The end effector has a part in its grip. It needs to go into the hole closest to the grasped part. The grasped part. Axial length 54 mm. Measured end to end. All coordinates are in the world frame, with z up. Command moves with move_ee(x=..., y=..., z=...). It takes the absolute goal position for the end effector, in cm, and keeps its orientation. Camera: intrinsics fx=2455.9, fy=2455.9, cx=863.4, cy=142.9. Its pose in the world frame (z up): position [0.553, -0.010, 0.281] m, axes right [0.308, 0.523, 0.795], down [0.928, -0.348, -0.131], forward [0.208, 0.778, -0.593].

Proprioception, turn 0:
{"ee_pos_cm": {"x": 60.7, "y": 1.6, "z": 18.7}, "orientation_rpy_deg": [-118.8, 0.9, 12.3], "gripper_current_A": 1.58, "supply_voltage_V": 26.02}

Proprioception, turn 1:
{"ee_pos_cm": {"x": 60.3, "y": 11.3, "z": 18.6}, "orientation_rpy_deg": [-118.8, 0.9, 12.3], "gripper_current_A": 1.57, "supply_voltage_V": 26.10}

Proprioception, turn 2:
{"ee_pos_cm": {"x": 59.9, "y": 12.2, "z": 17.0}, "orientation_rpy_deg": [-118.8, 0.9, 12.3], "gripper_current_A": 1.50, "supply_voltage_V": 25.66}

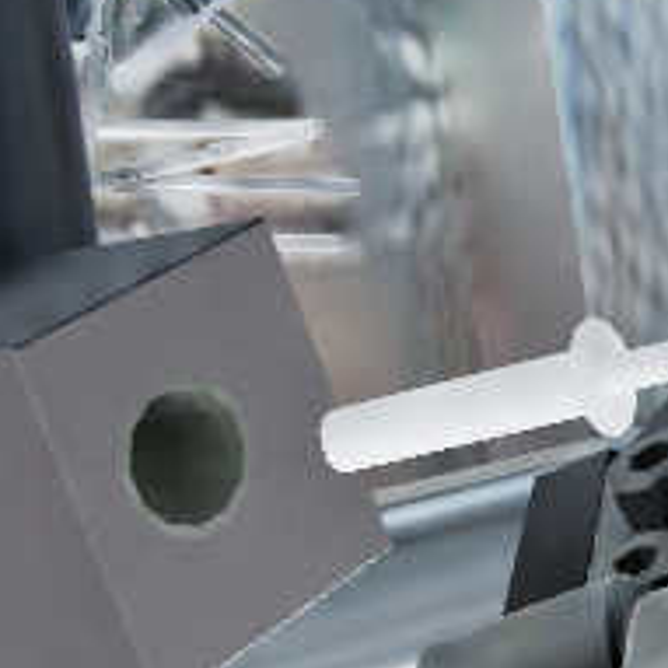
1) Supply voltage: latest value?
25.66 V
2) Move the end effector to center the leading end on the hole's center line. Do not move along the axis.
move_ee(x=59.8, y=11.8, z=17.0)
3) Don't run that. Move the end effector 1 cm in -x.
move_ee(x=58.9, y=12.2, z=17.0)
